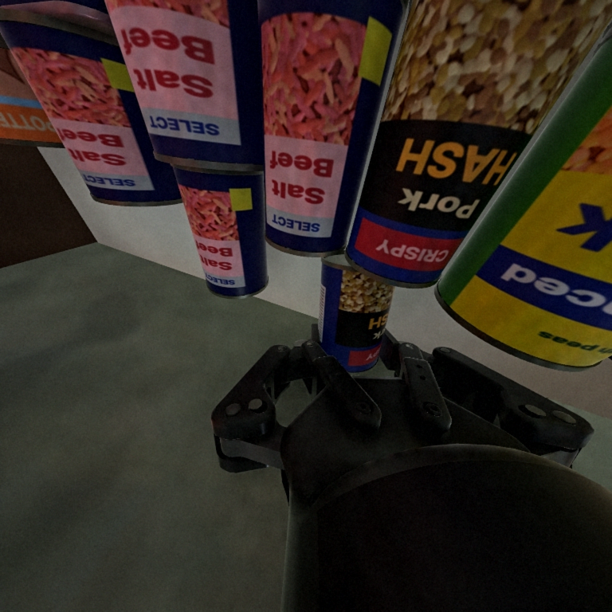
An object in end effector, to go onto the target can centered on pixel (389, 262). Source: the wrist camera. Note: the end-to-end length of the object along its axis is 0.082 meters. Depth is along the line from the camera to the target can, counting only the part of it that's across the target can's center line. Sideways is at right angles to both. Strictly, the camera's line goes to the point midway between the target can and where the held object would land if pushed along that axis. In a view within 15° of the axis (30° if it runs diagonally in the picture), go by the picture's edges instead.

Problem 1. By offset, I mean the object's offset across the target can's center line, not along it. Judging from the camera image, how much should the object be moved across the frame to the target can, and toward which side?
17.7 mm toward the right

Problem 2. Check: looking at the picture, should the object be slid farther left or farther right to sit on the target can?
Farther right

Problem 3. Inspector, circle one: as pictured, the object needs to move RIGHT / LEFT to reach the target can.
Right

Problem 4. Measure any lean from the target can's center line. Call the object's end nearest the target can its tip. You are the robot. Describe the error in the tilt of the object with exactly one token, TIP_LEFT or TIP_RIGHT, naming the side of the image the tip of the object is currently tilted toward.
TIP_LEFT

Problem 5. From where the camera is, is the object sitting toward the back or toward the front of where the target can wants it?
back

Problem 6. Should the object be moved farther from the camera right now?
No

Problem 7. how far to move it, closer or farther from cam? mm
closer, 11.9 mm

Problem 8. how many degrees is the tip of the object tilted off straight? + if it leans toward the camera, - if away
-10.7°

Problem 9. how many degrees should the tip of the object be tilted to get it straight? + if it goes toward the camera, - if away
+10.7°

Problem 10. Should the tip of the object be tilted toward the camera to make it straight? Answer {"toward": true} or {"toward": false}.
{"toward": true}
